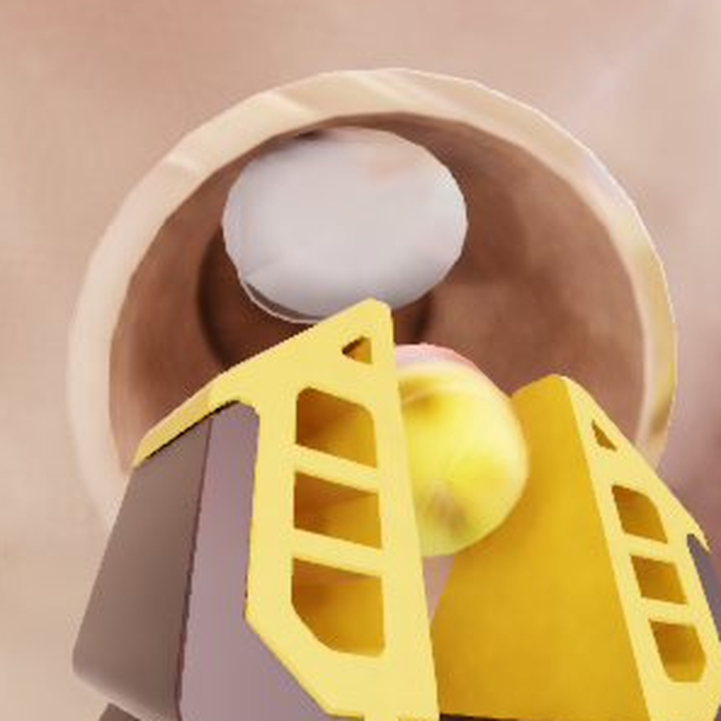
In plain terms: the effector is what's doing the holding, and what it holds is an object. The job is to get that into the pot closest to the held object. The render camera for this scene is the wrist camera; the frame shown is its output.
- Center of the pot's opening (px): (394, 401)
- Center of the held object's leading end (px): (410, 431)
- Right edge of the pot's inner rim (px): (648, 381)
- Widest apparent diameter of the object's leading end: 183 px
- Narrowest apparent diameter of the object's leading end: 158 px
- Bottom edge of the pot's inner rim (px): (400, 644)
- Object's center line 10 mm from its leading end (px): (428, 458)
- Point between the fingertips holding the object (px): (462, 347)
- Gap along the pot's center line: 23.3 mm
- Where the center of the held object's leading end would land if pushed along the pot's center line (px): (384, 396)
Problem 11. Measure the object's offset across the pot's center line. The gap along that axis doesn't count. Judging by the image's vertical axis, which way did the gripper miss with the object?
Up
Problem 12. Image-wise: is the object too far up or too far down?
Too far up
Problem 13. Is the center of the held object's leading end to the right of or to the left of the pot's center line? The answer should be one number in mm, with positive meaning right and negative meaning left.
-1.9
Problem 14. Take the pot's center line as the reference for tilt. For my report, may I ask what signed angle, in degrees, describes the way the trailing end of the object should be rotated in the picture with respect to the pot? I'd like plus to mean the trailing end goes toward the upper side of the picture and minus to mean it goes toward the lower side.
+8°
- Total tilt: 9 degrees
